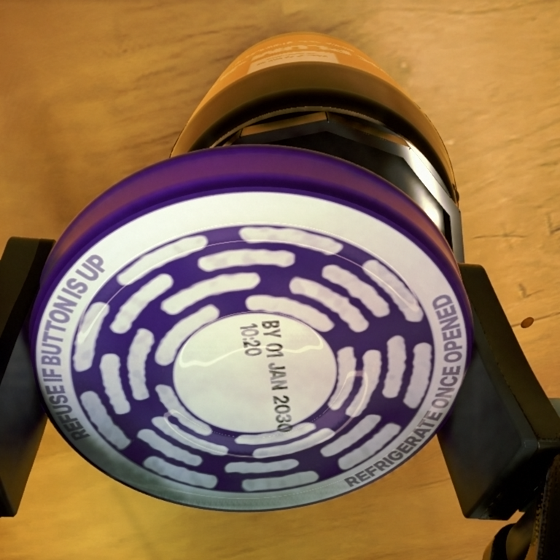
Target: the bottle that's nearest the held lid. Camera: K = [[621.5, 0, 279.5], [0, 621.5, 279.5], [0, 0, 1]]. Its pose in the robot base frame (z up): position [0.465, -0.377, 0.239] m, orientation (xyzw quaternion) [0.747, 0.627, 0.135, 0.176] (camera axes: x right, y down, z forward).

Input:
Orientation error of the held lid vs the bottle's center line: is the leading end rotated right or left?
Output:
Left

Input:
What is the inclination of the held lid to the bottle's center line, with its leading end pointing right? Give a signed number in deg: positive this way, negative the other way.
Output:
-4

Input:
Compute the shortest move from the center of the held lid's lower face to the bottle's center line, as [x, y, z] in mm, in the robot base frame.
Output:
[1.3, 9.8, 0.0]

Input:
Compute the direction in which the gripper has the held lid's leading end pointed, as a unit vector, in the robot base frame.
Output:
[-0.18, -0.05, -0.98]

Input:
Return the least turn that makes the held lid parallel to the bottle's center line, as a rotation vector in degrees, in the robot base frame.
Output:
[3, -10, 0]

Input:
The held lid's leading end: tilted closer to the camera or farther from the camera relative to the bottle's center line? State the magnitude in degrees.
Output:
9 degrees closer

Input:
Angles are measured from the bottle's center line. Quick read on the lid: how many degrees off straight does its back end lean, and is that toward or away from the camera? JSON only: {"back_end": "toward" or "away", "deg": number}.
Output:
{"back_end": "away", "deg": 9}

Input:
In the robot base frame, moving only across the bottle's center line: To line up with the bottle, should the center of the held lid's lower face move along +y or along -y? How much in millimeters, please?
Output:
10 mm +y

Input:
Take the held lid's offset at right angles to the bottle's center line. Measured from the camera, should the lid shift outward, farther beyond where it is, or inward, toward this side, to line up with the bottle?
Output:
Inward

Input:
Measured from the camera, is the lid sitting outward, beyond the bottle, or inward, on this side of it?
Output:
Outward

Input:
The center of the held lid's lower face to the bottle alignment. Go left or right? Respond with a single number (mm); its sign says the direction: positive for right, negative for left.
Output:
+10

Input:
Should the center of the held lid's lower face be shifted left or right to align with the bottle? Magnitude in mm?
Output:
10 mm right

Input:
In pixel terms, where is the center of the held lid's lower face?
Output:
(254, 340)

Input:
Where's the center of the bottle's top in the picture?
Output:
(312, 274)

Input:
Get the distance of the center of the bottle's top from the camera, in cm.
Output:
12.0 cm

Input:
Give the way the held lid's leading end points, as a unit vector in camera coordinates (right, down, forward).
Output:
[-0.06, -0.57, 0.82]

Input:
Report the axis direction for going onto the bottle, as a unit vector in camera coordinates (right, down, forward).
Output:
[0.02, -0.43, 0.90]

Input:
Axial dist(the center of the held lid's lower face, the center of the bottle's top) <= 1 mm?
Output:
No

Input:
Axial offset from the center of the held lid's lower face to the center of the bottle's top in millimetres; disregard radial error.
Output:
24 mm
